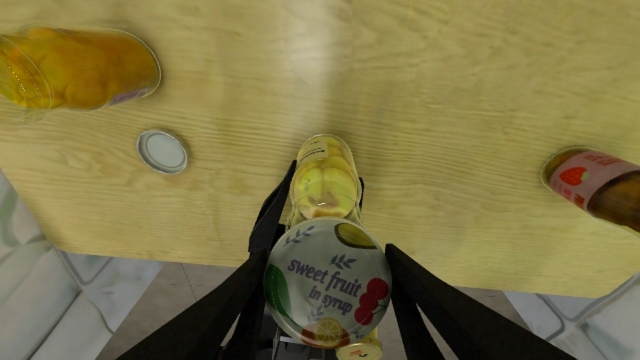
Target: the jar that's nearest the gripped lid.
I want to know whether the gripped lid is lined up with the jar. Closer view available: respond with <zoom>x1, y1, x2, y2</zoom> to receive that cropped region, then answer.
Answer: <zoom>230, 110, 480, 360</zoom>
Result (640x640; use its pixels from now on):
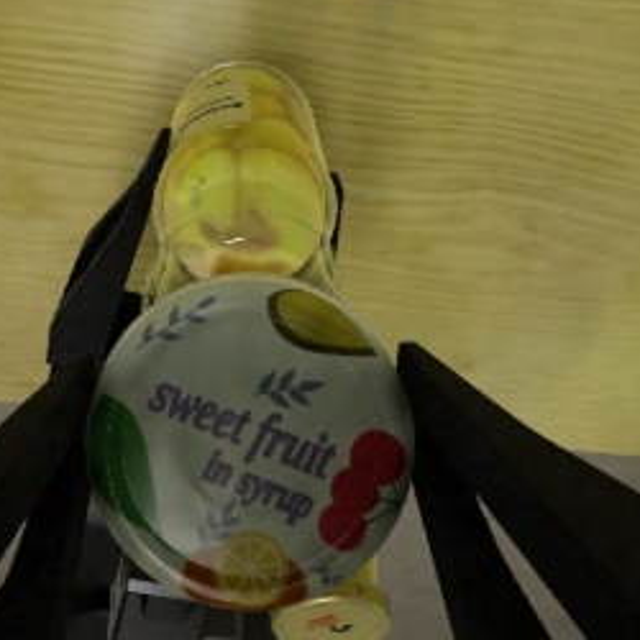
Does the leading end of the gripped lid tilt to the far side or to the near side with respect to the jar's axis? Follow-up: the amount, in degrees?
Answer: 30.9° to the far side
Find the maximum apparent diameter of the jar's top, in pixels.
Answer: 208
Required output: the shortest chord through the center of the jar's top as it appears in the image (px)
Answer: 152
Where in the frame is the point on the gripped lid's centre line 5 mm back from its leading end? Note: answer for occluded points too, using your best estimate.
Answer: (249, 439)
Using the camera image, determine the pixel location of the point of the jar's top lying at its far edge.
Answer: (247, 391)
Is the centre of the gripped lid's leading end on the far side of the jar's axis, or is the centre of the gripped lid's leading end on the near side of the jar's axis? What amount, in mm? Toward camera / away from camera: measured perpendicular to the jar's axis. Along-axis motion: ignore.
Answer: 11.6 mm to the near side
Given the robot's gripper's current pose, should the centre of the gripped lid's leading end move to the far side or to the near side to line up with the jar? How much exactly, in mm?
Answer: 11.6 mm to the far side
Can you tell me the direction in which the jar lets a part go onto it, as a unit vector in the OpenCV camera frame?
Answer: [0.01, -0.51, 0.86]
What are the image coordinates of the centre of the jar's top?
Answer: (245, 321)
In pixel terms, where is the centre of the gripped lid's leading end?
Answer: (248, 427)
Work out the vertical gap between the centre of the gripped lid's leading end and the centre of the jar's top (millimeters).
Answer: 39.5
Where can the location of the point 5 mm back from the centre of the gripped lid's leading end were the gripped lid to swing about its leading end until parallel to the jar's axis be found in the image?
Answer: (249, 452)
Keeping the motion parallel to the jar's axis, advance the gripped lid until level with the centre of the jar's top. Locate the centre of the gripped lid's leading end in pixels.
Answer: (246, 287)
